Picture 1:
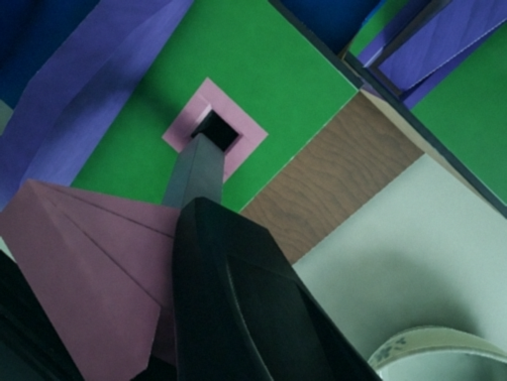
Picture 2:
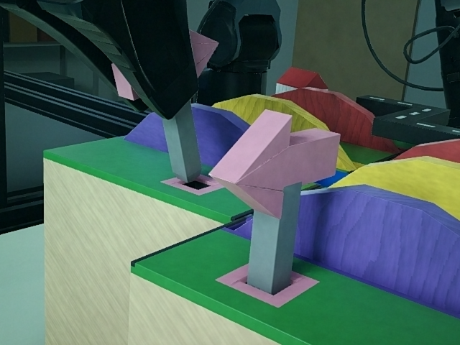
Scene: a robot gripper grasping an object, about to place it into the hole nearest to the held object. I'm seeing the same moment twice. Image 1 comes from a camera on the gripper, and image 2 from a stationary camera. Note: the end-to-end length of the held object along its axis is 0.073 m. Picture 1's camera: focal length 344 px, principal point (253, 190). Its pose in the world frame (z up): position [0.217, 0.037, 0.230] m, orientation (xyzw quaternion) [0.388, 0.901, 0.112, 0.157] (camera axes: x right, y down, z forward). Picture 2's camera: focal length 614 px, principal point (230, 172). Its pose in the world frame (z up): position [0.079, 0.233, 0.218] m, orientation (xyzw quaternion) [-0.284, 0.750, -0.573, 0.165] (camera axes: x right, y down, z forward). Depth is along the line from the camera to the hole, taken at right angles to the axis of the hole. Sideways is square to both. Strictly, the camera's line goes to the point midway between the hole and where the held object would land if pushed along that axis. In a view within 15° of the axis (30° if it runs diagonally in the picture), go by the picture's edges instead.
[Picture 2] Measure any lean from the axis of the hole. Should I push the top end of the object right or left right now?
Right

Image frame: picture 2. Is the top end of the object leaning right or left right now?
Left

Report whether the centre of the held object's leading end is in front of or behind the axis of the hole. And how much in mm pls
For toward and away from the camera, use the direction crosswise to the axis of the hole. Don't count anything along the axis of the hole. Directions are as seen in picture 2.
2.8 mm behind

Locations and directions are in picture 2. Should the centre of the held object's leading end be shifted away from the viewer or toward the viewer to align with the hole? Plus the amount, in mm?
2.8 mm toward

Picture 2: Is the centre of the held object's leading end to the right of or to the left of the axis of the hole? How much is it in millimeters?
3.9 mm left

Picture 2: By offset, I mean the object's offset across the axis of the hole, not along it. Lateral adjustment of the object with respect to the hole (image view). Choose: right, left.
Right

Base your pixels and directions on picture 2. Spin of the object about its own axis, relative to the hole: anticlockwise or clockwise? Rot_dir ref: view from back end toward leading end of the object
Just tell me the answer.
Clockwise

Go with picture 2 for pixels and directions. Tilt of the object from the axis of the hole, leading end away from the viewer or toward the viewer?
Away

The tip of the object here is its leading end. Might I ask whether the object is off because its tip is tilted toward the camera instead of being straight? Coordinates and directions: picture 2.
No
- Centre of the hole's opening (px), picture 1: (213, 135)
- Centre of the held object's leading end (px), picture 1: (202, 149)
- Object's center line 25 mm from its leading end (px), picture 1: (193, 192)
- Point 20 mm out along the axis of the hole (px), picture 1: (188, 150)
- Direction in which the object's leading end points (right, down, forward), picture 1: [-0.04, -0.52, 0.85]
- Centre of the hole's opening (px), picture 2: (196, 183)
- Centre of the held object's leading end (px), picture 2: (188, 177)
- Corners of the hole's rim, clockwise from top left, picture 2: (177, 182), (195, 177), (215, 183), (197, 189)
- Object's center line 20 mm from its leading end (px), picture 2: (181, 139)
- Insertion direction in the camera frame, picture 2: [-0.08, 0.95, 0.29]
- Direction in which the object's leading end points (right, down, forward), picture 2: [0.13, 0.85, 0.51]
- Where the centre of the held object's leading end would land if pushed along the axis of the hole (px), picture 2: (188, 180)
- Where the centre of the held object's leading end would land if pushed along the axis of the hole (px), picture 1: (204, 147)

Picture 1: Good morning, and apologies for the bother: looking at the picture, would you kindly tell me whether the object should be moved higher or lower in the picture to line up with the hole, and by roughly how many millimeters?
Higher, by 1.7 mm

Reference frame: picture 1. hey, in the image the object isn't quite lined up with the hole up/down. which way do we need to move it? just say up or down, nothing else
up
